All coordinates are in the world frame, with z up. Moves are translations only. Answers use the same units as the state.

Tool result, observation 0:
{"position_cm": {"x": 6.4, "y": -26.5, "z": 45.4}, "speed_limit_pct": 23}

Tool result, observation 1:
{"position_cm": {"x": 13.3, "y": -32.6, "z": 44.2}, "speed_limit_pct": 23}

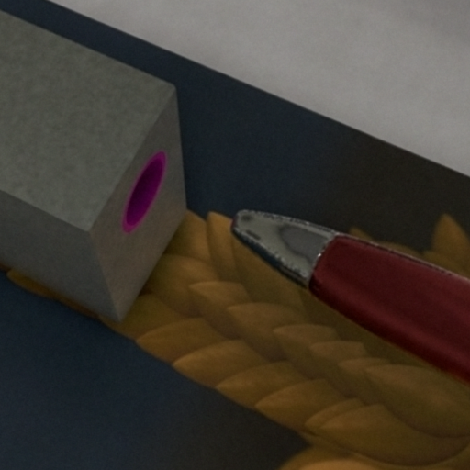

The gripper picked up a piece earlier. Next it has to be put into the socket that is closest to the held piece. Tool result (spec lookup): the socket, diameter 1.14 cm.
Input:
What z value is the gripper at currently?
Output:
44.2
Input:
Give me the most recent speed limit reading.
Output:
23%
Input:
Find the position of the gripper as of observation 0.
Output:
{"x": 6.4, "y": -26.5, "z": 45.4}
